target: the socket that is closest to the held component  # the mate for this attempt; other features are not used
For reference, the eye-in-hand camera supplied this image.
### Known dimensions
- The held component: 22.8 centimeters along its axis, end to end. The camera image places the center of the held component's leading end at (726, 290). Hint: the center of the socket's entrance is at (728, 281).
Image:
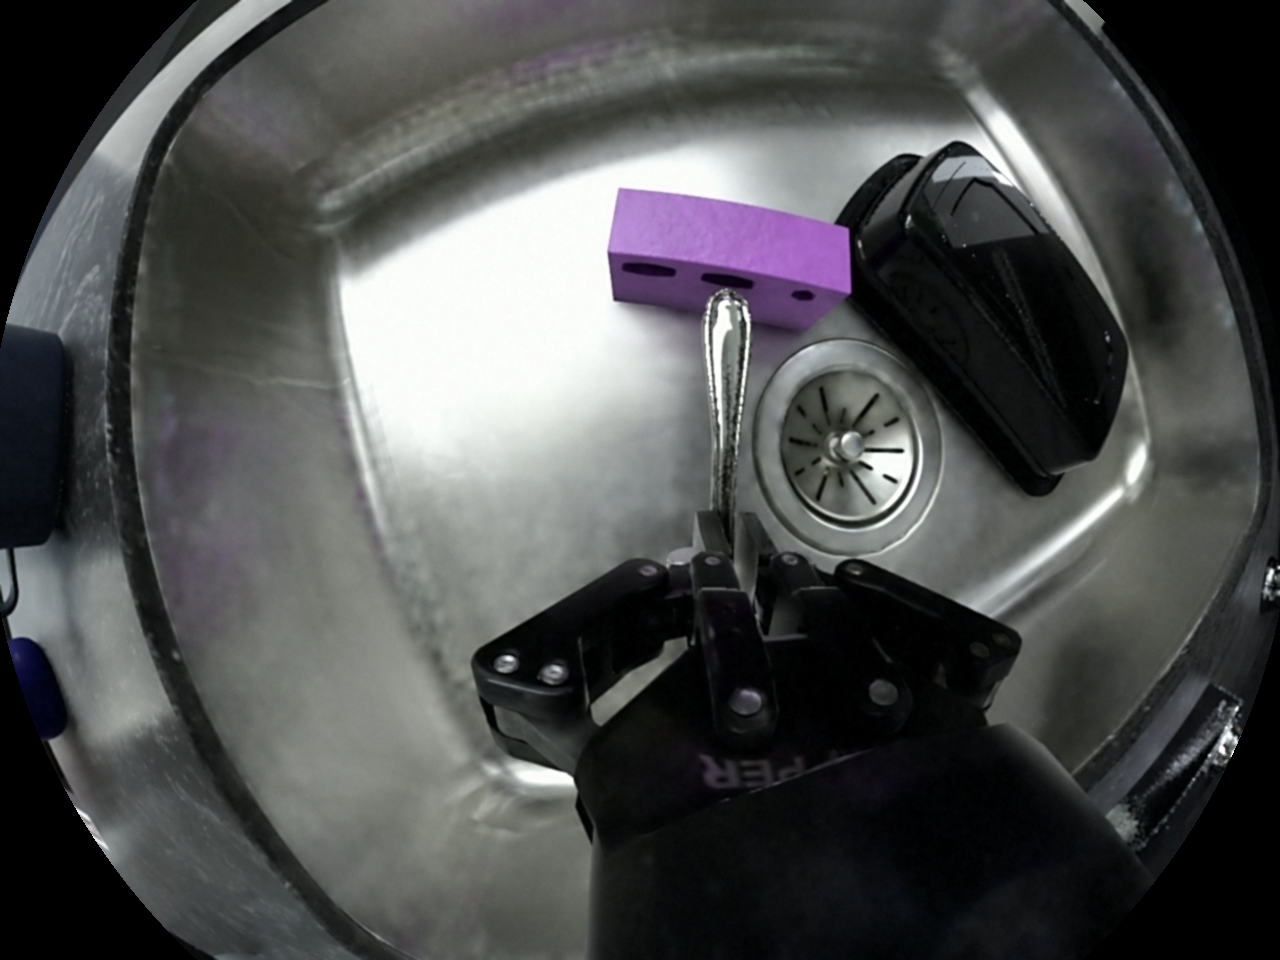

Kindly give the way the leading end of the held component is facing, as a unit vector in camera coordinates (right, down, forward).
[0.04, -1.00, 0.00]

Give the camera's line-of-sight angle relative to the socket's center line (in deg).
64

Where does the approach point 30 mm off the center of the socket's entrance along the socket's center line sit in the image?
(722, 347)

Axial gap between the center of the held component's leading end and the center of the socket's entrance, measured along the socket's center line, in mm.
5 mm

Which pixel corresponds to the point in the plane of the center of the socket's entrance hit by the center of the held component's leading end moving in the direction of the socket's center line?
(727, 280)

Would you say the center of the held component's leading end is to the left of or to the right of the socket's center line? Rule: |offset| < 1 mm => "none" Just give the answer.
none

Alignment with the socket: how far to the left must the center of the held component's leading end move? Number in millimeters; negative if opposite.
0

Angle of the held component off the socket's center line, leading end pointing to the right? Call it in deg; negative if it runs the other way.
-5

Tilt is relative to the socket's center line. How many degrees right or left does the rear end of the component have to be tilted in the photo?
5° left.

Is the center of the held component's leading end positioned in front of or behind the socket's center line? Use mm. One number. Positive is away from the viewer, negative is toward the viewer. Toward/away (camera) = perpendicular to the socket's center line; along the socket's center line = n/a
0

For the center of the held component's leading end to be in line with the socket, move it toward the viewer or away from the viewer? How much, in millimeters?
0 mm
